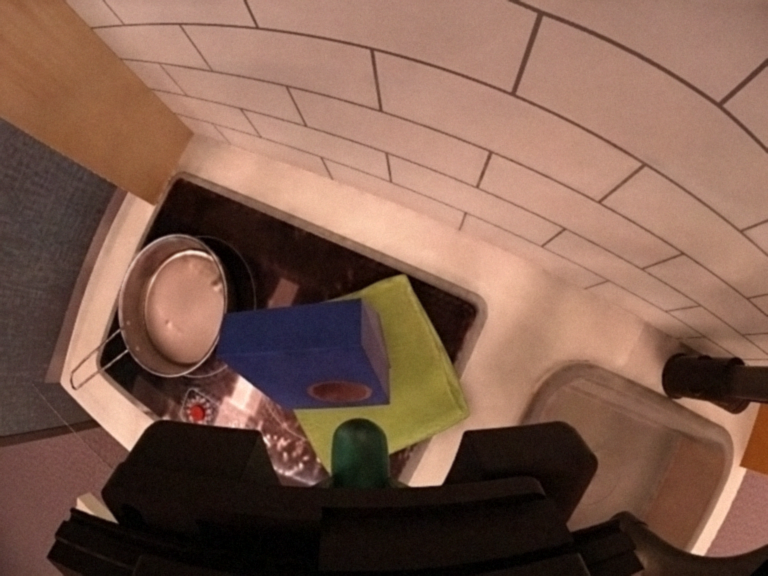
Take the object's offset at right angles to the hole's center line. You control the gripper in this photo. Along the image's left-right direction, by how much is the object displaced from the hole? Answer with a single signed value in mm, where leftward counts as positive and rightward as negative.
-9.5 mm

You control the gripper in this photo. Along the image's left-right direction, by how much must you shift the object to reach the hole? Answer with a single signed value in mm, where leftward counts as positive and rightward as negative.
+9.5 mm

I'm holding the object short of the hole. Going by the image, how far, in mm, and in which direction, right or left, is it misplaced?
9.5 mm, right

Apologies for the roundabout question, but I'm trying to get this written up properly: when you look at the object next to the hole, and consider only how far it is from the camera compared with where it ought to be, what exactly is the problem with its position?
It's too close to the camera

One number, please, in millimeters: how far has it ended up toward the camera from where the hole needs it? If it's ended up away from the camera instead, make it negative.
+2.9 mm
